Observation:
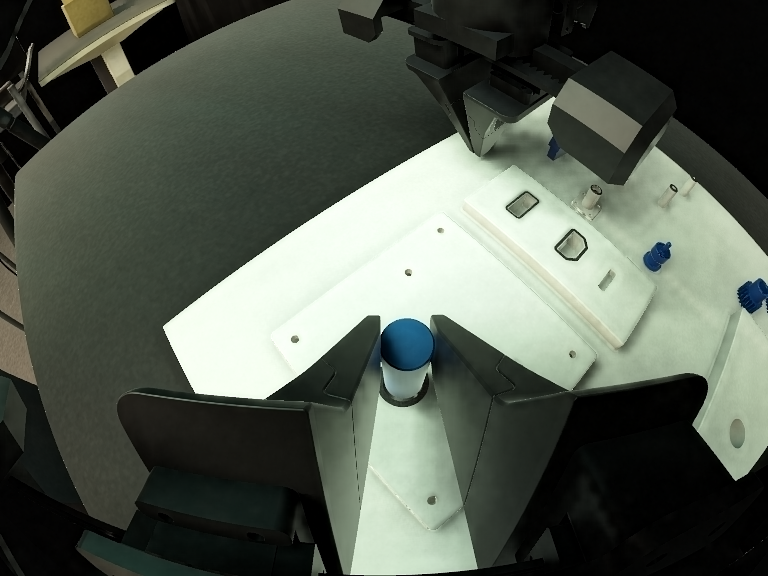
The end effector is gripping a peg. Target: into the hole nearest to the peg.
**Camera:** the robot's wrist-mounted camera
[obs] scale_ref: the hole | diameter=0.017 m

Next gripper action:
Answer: It's lined up and straight, so slide it straight in.
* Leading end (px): (403, 379)
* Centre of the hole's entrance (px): (402, 381)
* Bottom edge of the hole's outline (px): (403, 401)
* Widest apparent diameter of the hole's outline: 41 px
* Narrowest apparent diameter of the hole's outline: 39 px
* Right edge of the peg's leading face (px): (422, 379)
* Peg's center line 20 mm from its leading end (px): (404, 368)
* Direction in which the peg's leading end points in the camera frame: [0.03, 0.45, 0.89]
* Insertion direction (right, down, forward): [0.02, 0.47, 0.88]

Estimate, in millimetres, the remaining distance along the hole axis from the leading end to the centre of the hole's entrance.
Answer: Unclear from nearly end-on: probably 0 to 7 mm. A side view would help.
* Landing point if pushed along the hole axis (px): (403, 381)
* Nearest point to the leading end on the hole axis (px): (402, 379)
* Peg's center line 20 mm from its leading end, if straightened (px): (405, 367)
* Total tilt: 1°
